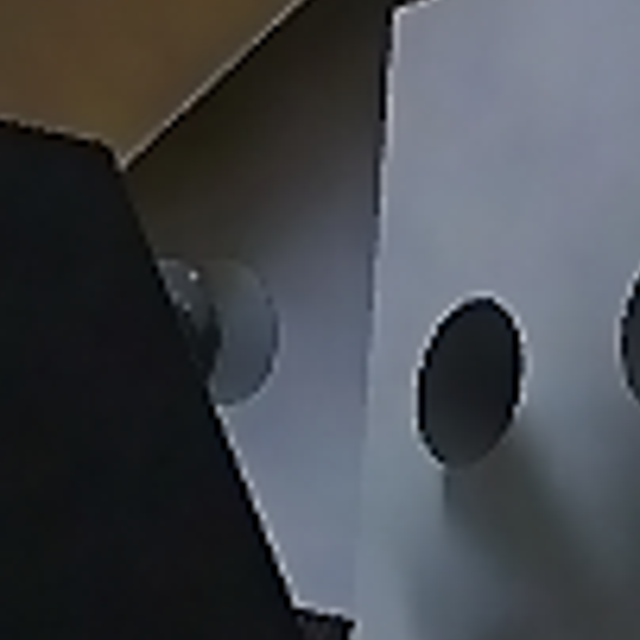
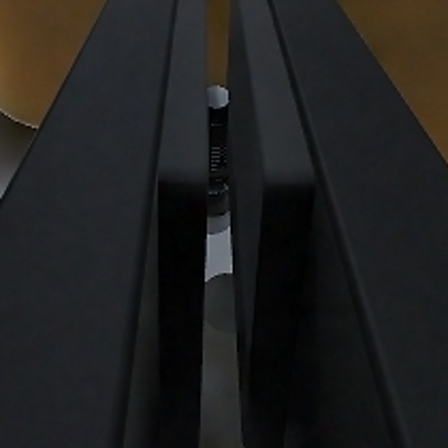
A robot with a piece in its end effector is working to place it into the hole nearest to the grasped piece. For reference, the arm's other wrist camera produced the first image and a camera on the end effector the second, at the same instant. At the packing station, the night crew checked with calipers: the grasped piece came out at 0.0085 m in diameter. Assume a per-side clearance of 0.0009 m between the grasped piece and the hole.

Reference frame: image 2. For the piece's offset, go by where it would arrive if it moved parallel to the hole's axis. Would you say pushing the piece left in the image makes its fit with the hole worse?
Yes

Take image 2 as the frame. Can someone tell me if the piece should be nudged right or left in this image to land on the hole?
It should be nudged right.

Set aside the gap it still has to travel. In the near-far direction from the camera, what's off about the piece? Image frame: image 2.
It's too far from the camera.

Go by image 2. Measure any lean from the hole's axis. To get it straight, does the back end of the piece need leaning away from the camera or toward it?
Away from the camera

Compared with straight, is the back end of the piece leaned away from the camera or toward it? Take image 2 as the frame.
Toward the camera
